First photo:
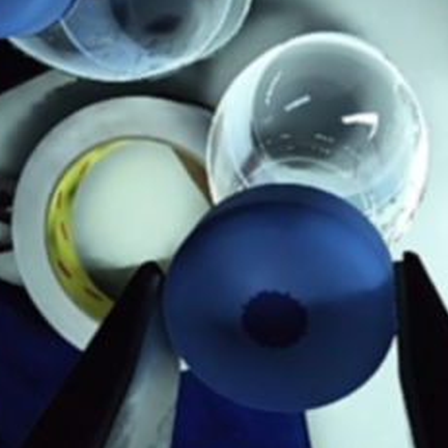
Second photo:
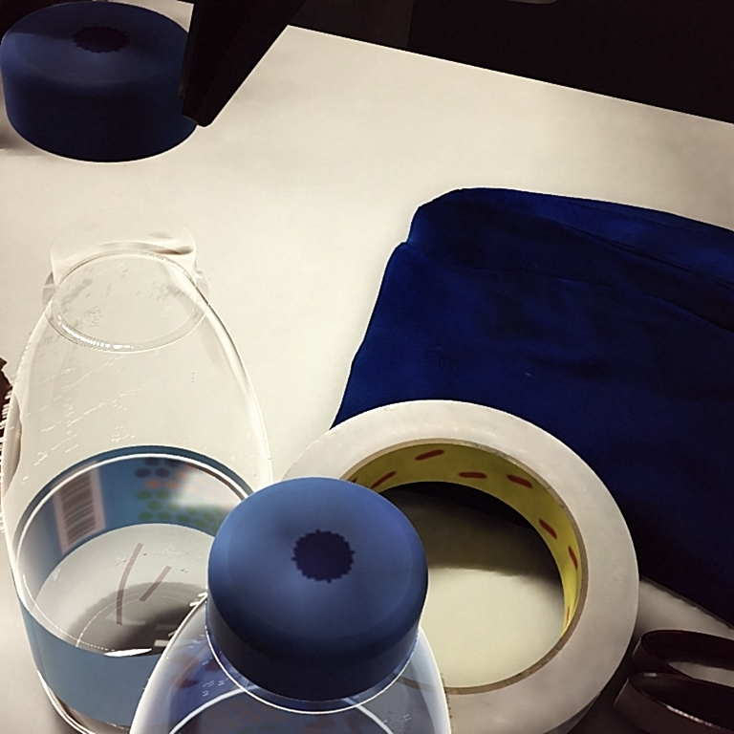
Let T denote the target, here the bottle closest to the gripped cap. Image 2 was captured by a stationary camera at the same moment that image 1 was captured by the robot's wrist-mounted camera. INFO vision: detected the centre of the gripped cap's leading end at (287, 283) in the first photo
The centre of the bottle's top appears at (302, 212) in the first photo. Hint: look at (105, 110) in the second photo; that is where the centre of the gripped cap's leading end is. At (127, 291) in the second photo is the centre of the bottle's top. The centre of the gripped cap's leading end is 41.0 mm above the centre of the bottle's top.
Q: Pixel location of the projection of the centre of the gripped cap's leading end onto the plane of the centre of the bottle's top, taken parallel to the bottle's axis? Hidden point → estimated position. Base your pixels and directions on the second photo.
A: (119, 295)

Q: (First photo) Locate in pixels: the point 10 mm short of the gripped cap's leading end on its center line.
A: (278, 312)

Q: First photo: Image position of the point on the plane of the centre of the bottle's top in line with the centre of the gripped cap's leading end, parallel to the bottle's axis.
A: (306, 204)

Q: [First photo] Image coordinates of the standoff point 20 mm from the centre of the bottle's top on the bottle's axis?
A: (294, 245)

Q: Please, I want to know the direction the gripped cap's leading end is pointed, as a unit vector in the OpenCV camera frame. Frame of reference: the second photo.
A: [-0.13, 0.70, 0.70]

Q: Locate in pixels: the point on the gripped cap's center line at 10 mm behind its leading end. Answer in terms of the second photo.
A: (102, 56)

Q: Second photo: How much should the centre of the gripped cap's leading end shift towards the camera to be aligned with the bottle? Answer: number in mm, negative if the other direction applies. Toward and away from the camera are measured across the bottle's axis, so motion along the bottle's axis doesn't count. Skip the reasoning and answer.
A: -0.9

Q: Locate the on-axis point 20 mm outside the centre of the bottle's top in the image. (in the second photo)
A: (121, 209)
